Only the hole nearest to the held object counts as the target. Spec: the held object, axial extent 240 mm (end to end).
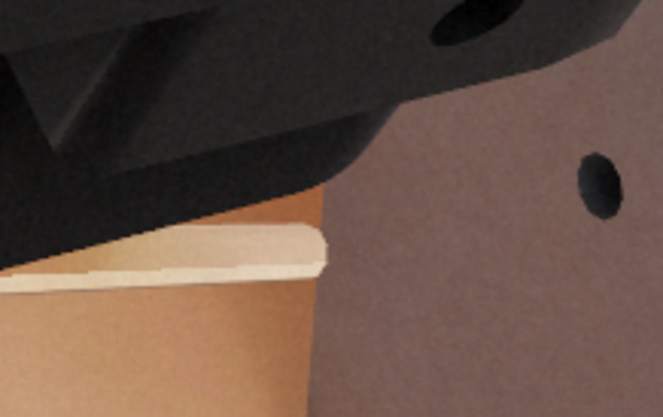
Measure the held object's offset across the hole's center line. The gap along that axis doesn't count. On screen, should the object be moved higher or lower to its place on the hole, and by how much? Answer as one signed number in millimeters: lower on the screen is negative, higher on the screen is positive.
-0.9 mm

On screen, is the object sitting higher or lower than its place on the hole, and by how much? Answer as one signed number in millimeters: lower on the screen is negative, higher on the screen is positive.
+0.9 mm

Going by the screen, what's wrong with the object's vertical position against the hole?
It's high

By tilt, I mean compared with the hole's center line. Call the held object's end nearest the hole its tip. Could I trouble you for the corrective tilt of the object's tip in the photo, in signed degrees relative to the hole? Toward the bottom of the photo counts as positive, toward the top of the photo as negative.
-8°

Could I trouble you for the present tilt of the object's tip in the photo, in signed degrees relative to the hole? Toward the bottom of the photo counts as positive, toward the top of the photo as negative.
+8°

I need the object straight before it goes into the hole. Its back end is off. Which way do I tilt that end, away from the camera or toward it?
Away from the camera.

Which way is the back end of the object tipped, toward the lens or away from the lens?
Toward the lens

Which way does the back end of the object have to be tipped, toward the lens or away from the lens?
Away from the lens

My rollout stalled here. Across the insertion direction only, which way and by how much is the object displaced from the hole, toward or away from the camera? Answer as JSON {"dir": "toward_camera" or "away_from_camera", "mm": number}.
{"dir": "away_from_camera", "mm": 2.8}
